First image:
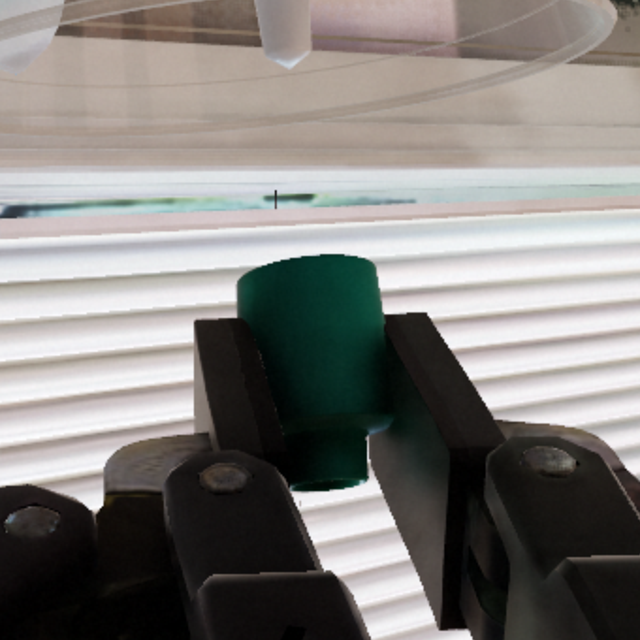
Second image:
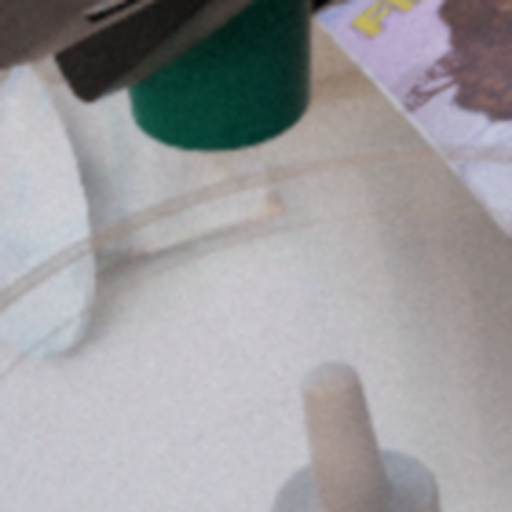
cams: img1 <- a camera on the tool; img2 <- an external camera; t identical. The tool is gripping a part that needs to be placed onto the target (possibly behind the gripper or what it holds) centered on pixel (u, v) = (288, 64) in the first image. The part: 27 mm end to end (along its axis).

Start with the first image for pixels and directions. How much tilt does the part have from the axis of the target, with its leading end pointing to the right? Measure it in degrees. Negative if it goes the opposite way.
0
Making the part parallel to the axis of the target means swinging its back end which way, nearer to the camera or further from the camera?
further
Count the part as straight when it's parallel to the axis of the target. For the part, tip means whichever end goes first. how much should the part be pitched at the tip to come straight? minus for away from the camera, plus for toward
+16°
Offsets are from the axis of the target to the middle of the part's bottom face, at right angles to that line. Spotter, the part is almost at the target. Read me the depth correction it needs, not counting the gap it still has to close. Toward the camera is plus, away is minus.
+5.4 mm
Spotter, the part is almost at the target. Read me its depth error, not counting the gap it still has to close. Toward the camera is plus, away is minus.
-5.4 mm
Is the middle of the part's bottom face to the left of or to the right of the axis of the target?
left
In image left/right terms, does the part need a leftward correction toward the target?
No
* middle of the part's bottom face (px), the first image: x=305, y=273
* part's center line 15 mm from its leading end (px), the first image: x=316, y=387
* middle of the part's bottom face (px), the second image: x=223, y=103
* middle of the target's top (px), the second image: x=325, y=366
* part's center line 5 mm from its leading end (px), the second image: x=218, y=54
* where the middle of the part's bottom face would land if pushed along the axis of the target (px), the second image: x=290, y=351
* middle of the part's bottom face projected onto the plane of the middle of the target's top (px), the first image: x=284, y=72
